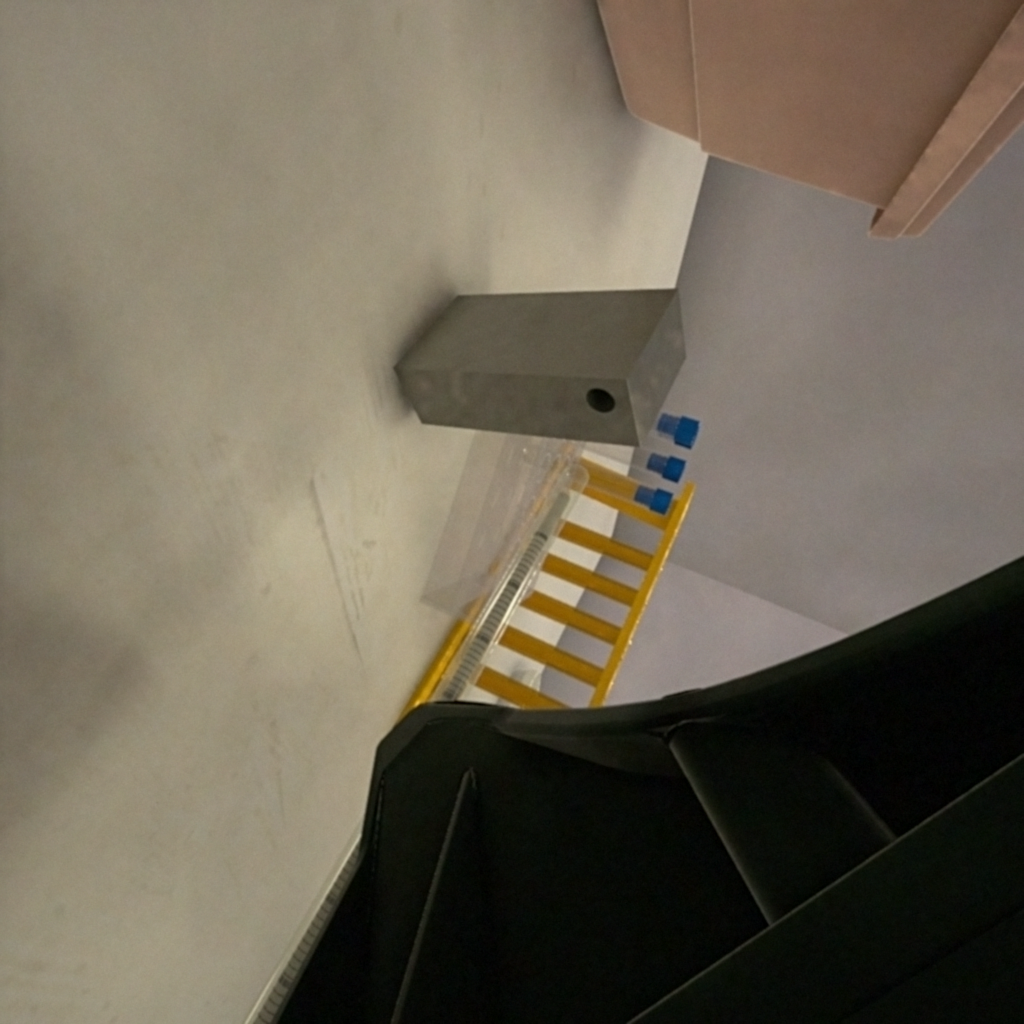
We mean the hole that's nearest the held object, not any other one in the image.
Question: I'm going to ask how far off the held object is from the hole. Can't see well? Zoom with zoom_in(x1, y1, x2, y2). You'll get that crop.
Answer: zoom_in(410, 330, 700, 620)
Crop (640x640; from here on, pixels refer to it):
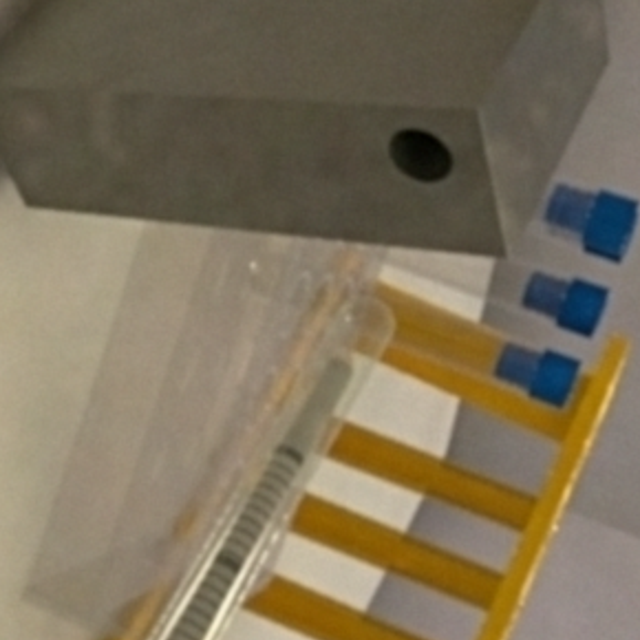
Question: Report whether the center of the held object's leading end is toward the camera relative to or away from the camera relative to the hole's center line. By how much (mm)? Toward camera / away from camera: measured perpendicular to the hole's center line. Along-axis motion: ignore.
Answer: 6.6 mm toward
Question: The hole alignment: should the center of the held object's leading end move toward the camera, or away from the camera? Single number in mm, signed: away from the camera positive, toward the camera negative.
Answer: 6.6
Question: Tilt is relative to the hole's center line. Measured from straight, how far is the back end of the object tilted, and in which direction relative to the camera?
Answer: 9°, away from the camera
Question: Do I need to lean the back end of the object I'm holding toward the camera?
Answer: Yes.
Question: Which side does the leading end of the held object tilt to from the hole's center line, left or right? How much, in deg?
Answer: 0°
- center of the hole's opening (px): x=420, y=156
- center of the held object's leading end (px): x=375, y=306
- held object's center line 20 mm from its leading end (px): x=286, y=461
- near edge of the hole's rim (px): x=432, y=133
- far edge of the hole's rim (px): x=408, y=177
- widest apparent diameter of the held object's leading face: 54 px
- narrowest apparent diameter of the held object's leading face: 26 px
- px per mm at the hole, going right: 8.4
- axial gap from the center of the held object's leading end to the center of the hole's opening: 27.9 mm
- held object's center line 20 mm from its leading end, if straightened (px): x=294, y=450
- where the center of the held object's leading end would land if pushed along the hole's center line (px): x=469, y=137
